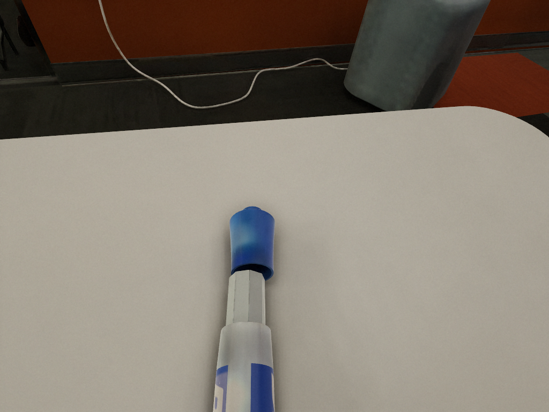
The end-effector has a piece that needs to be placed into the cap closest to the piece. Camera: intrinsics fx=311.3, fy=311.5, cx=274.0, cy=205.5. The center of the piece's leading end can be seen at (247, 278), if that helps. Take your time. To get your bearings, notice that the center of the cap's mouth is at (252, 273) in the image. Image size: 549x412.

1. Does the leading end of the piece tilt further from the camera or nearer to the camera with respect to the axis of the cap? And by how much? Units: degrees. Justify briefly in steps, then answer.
Leading end at (247, 278)
30 mm back along its center line: (244, 369)
If it were straight, that would be at (246, 370)
The difference has a component of 0.9 px nearer to the camera
At about 0.81 px/mm, that's 0.9 / 0.81 = 1.1 mm
Its tail end leans asin(1.1 / 30) = 2° that way, so its leading end points further from the camera
So: Further, 2 degrees
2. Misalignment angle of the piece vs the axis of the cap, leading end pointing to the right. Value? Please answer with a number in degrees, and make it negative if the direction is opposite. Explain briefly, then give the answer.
Leading end at (247, 278)
30 mm back along its center line: (244, 369)
If it were straight, that would be at (246, 370)
The difference has a component of 1.2 px to the left
At about 3.35 px/mm, that's 1.2 / 3.35 = 0.4 mm
Its tail end leans asin(0.4 / 30) = 1° that way, so its leading end points to the right
So: 1
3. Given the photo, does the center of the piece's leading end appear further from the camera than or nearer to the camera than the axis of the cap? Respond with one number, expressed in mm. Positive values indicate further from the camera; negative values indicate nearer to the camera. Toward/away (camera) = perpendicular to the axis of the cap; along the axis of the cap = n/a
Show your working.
Leading end at (247, 278), cap at (252, 273)
Gap along the axis ≈ 2.3 mm
Pushed straight in, it lands at (247, 273)
Its miss has a component of 0.5 px nearer to the camera
Scale that way ≈ 1.3 px/mm
Offset = 0.5 / 1.3 = 0.4 mm
So: -0.4
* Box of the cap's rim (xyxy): [233, 264, 271, 282]
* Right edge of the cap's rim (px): (271, 273)
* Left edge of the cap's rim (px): (232, 273)
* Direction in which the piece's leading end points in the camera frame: [-0.04, -0.74, 0.67]
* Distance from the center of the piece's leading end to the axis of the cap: 2.0 mm
